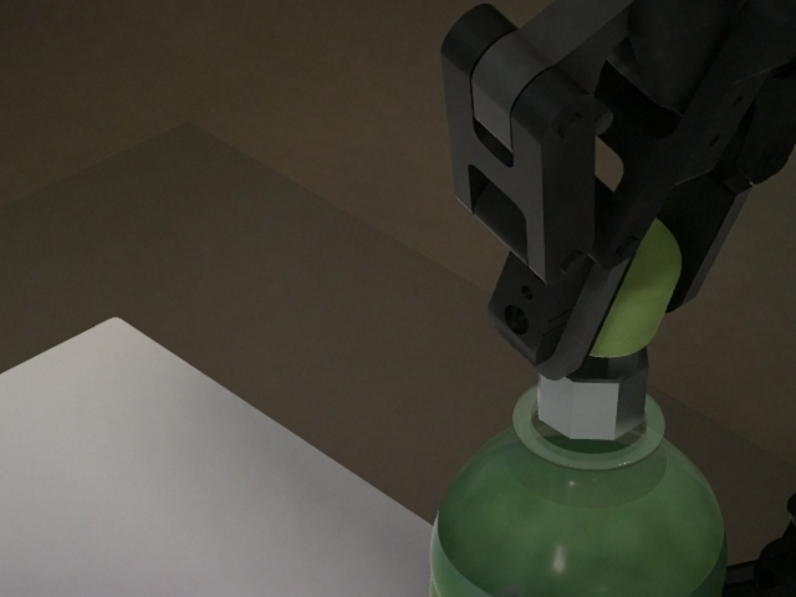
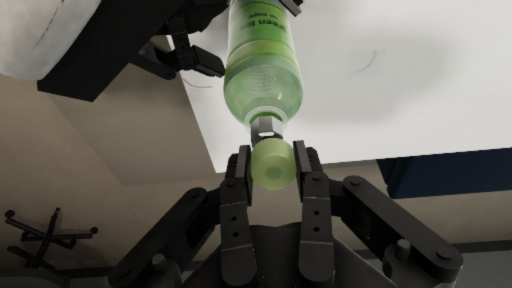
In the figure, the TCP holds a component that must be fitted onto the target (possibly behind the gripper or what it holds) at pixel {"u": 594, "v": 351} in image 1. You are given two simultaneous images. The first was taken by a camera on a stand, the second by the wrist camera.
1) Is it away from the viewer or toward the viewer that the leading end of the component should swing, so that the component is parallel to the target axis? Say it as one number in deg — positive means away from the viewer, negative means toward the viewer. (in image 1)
-11
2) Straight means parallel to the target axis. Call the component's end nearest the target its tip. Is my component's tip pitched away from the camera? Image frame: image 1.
Yes.
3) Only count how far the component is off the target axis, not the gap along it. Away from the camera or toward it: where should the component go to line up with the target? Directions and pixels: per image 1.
Away from it
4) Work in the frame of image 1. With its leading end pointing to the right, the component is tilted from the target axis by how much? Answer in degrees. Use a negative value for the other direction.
-13
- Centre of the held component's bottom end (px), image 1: (590,303)
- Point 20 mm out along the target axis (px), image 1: (600,272)
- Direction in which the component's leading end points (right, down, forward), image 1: [-0.22, 0.67, 0.71]
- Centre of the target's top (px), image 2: (267,142)
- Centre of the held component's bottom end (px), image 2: (272,156)
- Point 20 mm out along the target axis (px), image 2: (268,164)
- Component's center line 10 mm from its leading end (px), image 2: (273,165)
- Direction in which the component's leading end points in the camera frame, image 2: [0.01, -0.53, 0.85]
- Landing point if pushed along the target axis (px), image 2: (271,141)
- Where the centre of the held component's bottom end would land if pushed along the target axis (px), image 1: (586,358)
